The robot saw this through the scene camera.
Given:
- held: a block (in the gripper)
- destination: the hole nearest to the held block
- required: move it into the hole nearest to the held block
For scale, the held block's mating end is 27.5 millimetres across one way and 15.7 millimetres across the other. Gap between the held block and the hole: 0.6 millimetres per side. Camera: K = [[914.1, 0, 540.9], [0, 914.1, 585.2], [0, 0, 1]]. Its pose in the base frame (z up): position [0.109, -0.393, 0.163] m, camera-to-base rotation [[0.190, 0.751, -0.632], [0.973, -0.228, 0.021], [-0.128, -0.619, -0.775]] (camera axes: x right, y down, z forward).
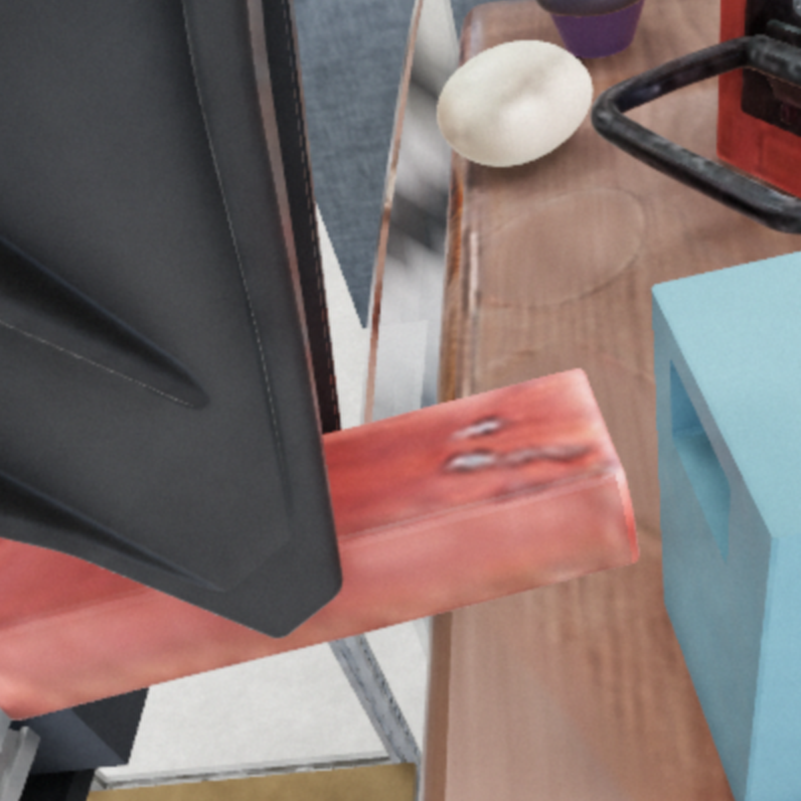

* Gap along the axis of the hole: 14 mm
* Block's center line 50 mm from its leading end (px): [259, 551]

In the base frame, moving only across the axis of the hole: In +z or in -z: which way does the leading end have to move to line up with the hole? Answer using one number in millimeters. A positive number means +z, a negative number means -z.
-9

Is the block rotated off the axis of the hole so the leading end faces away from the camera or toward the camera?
Toward
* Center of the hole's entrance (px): [697, 459]

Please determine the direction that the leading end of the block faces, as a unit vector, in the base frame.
[0.01, 1.00, 0.04]

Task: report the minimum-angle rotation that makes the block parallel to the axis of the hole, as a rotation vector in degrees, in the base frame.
[-2, 0, 0]

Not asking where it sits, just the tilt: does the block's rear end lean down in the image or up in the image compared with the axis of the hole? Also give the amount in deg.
Down, 1 degree

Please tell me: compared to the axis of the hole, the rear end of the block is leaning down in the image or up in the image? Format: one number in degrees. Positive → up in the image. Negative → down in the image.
-1

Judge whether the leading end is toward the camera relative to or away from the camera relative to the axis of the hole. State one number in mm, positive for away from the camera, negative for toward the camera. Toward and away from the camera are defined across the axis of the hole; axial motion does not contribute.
-10

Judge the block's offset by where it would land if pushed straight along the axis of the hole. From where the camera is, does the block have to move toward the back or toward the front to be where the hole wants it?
back
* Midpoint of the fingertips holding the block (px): [317, 532]

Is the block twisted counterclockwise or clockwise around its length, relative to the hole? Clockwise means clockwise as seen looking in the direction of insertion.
Counterclockwise

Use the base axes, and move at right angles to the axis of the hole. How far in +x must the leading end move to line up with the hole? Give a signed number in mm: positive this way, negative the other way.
-5

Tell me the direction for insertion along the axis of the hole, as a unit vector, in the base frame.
[0.00, 1.00, 0.00]
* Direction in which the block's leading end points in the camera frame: [0.97, -0.25, -0.02]
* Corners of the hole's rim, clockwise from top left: [669, 355], [730, 485], [727, 567], [671, 439]

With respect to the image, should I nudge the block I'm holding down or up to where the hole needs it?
down

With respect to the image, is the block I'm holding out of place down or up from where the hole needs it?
up
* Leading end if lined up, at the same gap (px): [608, 480]

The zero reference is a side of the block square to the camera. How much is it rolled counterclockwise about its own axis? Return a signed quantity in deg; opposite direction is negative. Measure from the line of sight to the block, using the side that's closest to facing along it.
-35

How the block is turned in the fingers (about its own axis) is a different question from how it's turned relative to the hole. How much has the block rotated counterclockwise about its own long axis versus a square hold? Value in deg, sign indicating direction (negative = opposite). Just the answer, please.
2
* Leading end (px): [612, 460]
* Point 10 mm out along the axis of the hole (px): [632, 474]
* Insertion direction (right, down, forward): [0.97, -0.23, 0.02]
